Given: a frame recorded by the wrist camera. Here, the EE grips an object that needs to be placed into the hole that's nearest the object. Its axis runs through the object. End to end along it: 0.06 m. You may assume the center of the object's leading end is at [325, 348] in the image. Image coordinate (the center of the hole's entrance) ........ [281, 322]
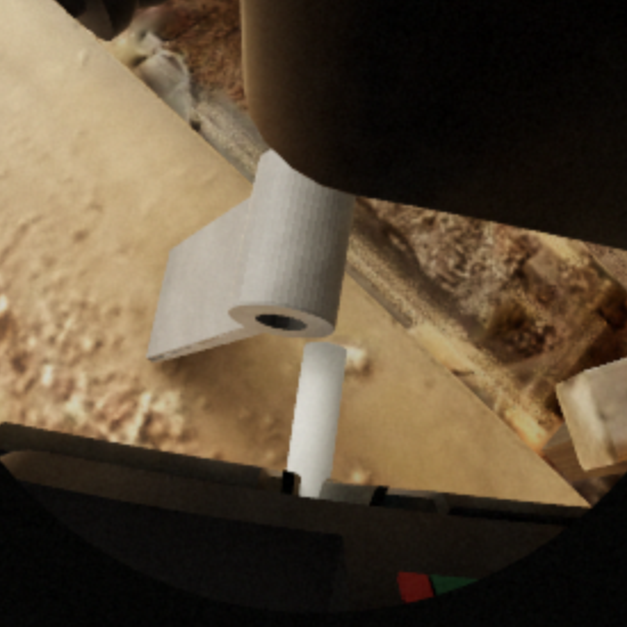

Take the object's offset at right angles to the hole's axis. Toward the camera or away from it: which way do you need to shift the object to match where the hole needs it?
Toward
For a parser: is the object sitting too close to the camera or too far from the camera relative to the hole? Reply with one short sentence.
It is too far from the camera.
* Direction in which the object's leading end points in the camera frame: [0.12, -0.94, 0.33]
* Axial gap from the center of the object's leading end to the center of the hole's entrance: 2.5 mm
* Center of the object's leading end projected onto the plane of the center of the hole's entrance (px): [327, 335]
